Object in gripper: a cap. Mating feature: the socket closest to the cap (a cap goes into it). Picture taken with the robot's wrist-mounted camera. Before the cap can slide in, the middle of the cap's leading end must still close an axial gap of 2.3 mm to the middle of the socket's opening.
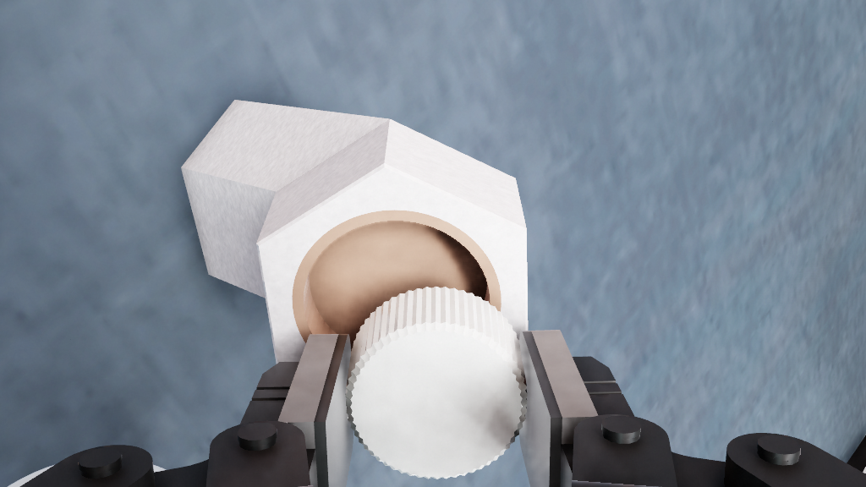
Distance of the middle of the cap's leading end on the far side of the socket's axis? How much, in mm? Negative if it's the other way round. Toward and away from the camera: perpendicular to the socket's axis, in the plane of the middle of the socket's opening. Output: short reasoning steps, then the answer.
Leading end at (436, 364), socket at (396, 305)
Gap along the axis ≈ 2.3 mm
Pushed straight in, it lands at (436, 357)
Its miss has a component of 51.2 px to the far side
Scale that way ≈ 4.73 px/mm
Offset = 51.2 / 4.73 = 10.8 mm
So: +10.8

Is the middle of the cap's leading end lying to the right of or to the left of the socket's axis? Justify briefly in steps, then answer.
Leading end at (436, 364), socket at (396, 305)
Gap along the axis ≈ 2.3 mm
Pushed straight in, it lands at (436, 357)
Its miss has a component of 41.0 px right
Scale that way ≈ 5.57 px/mm
Offset = 41.0 / 5.57 = 7.4 mm
So: Right
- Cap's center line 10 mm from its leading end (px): (436, 393)
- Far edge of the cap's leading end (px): (433, 437)
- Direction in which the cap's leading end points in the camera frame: [0.00, -0.38, 0.93]
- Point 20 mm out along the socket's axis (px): (392, 370)
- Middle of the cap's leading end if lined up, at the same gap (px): (396, 311)
